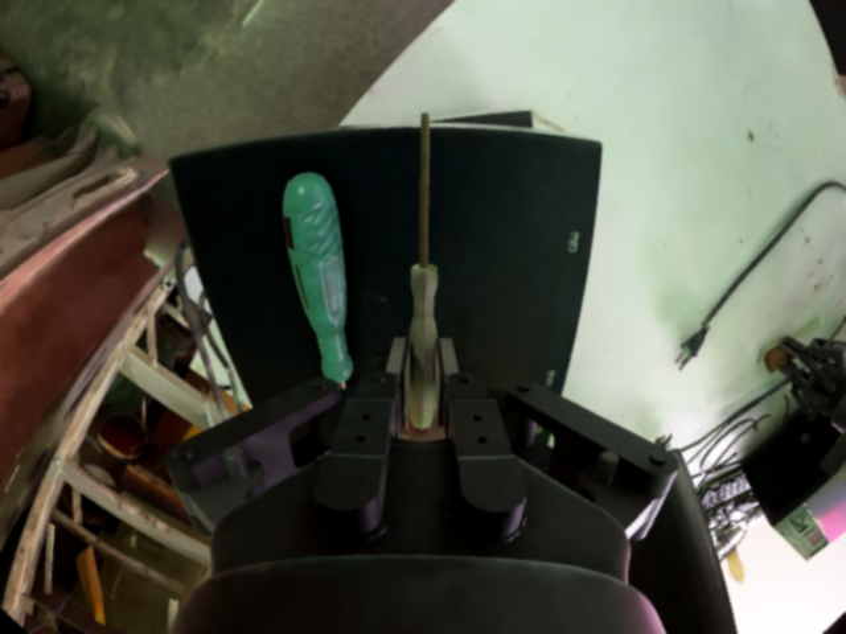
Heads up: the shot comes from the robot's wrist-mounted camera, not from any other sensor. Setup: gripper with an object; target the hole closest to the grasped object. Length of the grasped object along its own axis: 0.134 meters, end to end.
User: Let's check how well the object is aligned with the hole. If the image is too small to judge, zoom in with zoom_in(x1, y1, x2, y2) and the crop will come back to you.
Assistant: zoom_in(340, 320, 480, 460)
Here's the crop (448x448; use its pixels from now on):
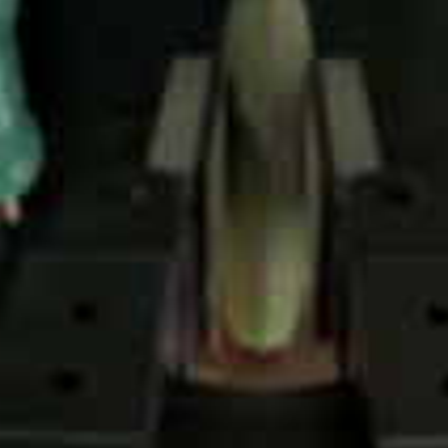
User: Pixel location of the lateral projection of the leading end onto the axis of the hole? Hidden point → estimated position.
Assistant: (250,324)
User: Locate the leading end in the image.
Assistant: (261,326)
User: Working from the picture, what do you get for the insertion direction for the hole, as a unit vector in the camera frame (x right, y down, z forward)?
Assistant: [0.00, 0.83, 0.56]
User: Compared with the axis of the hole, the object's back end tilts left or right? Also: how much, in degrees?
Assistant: 1° right
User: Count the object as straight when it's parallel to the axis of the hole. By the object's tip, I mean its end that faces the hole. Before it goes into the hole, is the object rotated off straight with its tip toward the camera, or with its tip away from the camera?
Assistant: It's rotated with its tip toward the camera.
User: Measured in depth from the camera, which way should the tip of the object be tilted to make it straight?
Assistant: Away from the camera
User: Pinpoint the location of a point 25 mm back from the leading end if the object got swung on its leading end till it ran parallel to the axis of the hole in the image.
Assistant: (261,207)
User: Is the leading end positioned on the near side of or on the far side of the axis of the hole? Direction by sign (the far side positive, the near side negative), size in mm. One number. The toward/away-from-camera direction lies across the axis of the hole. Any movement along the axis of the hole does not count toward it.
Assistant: -0.4
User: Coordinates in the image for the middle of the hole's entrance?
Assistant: (251,336)
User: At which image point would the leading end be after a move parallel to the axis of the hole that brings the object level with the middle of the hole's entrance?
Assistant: (261,338)
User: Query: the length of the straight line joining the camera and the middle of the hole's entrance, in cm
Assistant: 18.2 cm
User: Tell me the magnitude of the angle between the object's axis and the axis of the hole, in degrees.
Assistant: 9
